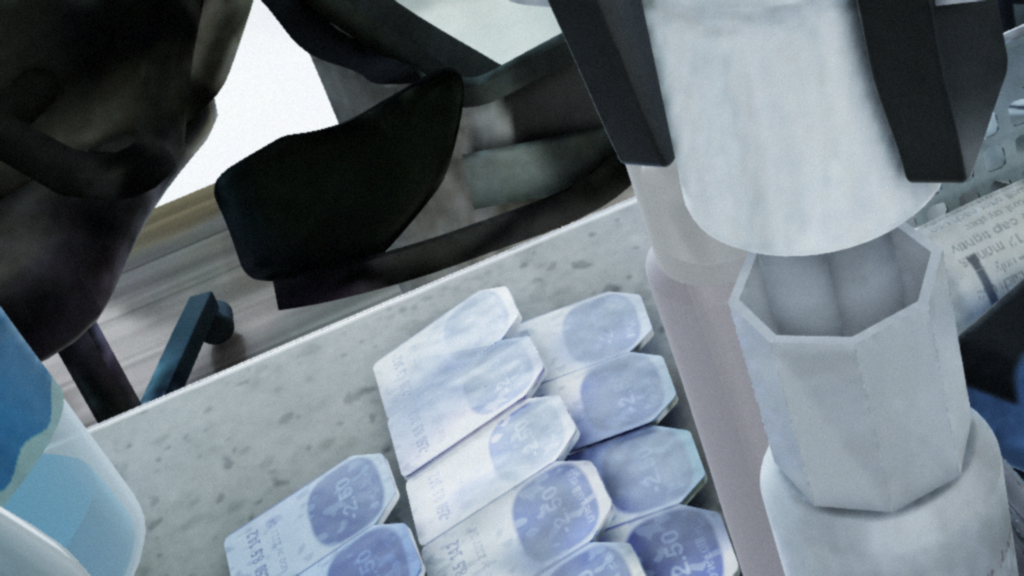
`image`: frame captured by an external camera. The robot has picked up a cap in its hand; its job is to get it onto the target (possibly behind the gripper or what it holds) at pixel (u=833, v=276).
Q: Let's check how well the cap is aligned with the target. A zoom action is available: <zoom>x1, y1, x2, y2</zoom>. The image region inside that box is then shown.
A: <zoom>450, 0, 990, 540</zoom>
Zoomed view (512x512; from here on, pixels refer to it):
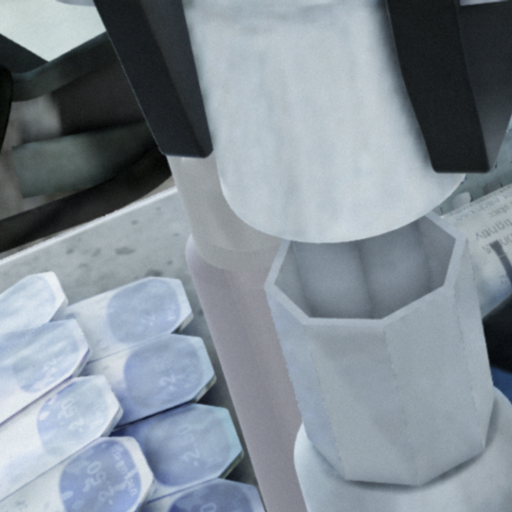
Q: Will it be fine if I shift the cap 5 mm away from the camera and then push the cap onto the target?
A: Not yet. That move goes the wrong way. Tilt the cap's upper end 2 degrees left, pivoting on its leading end. Move the cap 5 mm toward the camera. Then slide it straight on.
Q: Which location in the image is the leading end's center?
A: [345, 172]
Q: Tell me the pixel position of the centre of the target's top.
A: [363, 261]
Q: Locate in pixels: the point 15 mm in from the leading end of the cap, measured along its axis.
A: [329, 81]
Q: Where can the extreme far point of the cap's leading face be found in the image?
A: [330, 108]
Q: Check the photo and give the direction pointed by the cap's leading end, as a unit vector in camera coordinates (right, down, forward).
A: [0.27, 0.76, 0.59]
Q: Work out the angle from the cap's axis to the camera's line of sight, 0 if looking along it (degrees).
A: 55
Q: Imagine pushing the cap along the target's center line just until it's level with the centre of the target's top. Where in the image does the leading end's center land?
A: [361, 240]
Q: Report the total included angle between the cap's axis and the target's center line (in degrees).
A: 2
